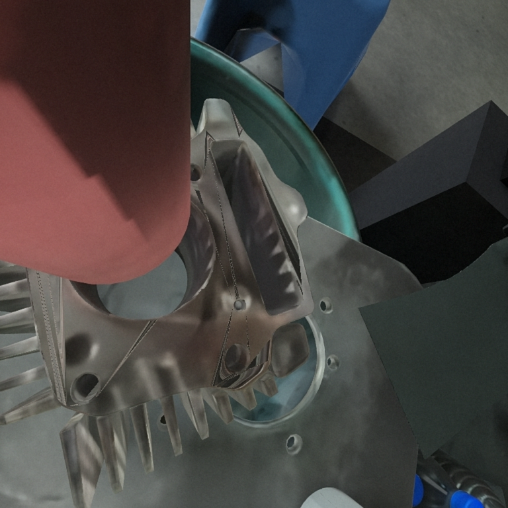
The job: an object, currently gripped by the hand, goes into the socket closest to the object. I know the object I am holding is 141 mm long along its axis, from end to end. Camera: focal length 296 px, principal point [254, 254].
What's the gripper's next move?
Swing the object's rear end 9° right, pivoting on its lower end. Shift the object 9.2 mm right and 9.9 mm closer to the camera. Then push it straight in.
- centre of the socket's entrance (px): [145, 248]
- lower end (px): [107, 203]
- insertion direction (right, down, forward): [-0.34, 0.23, 0.91]
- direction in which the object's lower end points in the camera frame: [-0.20, 0.21, 0.96]
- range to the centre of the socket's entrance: 10.8 cm
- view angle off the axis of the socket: 14°
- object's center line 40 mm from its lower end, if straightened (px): [81, 107]
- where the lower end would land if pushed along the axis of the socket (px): [112, 223]
